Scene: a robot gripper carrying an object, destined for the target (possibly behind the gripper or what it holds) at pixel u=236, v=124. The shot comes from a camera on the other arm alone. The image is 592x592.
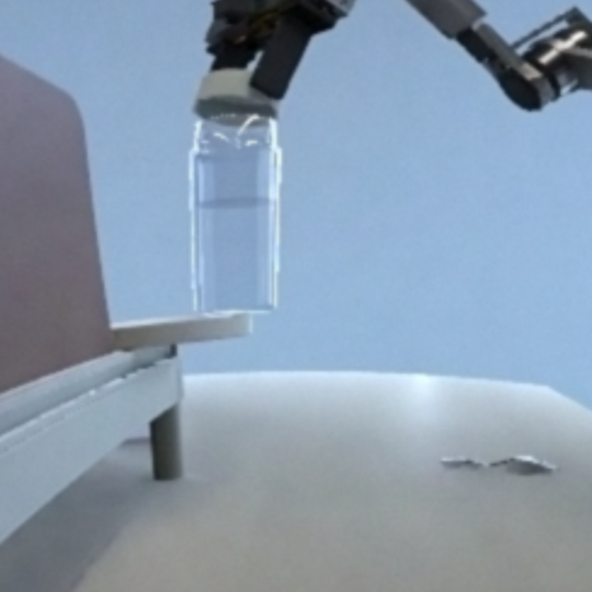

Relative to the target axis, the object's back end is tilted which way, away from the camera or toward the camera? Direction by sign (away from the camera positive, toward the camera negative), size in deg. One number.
9
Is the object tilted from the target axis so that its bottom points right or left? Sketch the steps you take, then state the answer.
Bottom at (235, 112)
20 mm back along its center line: (240, 93)
If it were straight, that would be at (236, 91)
The difference has a component of 4.5 px right
At about 1.27 px/mm, that's 4.5 / 1.27 = 3.5 mm
Its back end leans asin(3.5 / 20) = 10° that way, so its bottom points left
Final answer: Left
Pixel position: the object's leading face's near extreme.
(237, 95)
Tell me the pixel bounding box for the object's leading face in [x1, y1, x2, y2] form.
[192, 95, 279, 128]
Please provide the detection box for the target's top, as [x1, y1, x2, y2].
[194, 114, 276, 133]
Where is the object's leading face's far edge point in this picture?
(234, 127)
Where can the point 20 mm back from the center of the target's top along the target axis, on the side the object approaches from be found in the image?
(236, 103)
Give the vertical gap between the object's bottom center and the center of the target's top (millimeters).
11.5
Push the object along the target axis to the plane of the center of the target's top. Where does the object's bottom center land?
(235, 124)
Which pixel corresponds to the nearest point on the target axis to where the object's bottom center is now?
(236, 112)
